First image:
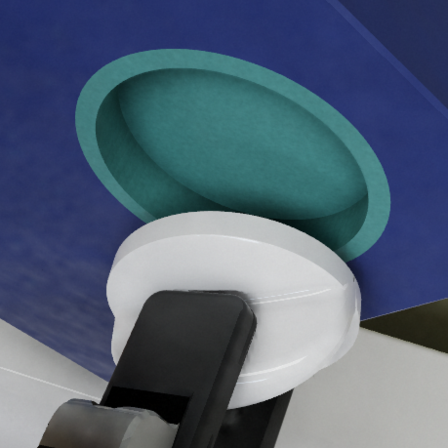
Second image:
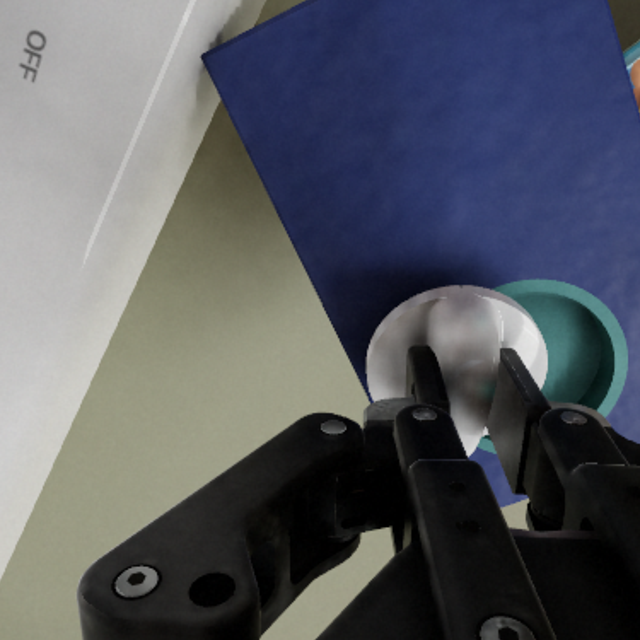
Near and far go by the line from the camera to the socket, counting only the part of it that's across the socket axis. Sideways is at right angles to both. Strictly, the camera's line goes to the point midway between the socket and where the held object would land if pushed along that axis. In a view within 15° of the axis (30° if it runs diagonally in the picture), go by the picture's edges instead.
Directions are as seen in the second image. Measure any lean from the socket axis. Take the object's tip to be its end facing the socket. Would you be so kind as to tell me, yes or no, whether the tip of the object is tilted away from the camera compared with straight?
No

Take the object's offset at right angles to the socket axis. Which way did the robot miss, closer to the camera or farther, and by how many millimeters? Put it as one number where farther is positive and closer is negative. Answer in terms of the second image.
-18.3 mm

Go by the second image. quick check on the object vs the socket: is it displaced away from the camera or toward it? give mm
toward the camera, 18.3 mm

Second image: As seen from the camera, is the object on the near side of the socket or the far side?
near

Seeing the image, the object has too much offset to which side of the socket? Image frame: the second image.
The left

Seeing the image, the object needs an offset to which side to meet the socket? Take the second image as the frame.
The right

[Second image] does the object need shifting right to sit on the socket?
yes

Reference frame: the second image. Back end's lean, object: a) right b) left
b
